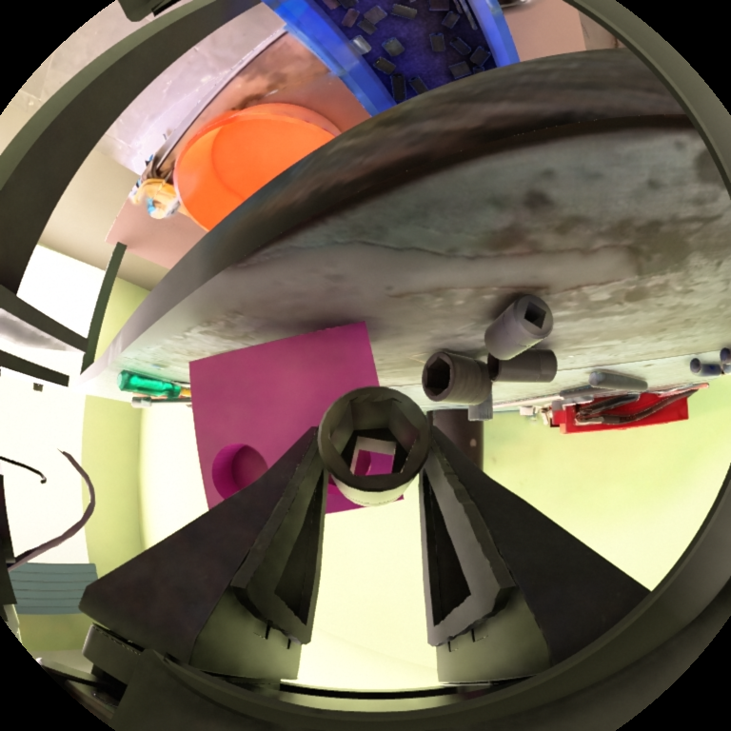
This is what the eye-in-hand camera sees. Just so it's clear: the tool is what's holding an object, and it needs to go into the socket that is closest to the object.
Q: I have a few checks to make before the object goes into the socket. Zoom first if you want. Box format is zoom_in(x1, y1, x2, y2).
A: zoom_in(200, 320, 460, 580)
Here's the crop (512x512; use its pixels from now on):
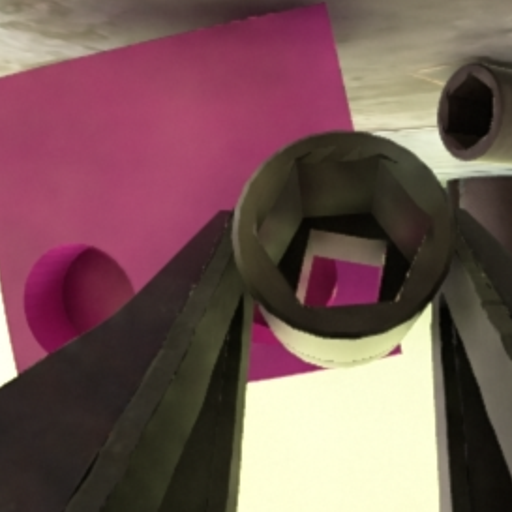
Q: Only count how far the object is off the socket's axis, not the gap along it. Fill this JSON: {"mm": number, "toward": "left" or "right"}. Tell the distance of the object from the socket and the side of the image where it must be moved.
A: {"mm": 16.3, "toward": "left"}
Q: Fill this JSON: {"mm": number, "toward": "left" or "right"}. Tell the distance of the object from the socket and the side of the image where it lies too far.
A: {"mm": 16.3, "toward": "right"}
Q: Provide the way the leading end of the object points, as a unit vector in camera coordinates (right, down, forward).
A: [0.01, 0.53, 0.85]
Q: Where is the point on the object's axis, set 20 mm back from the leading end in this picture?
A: [342, 264]
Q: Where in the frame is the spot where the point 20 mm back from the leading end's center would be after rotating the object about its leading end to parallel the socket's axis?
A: [341, 307]
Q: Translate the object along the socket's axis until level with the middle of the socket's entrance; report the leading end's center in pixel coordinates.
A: [340, 281]
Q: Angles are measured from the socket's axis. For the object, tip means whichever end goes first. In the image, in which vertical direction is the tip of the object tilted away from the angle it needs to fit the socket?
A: Down
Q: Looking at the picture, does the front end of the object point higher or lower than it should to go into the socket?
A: lower
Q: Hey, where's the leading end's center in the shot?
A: [340, 293]
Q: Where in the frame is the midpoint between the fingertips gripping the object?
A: [342, 240]
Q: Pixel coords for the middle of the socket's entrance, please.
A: [268, 277]
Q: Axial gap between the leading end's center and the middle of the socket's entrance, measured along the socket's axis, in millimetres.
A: Can't tell exactly when looking along the axis: probably 14 to 29 mm. A look from the side would settle it.
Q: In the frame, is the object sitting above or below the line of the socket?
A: Below
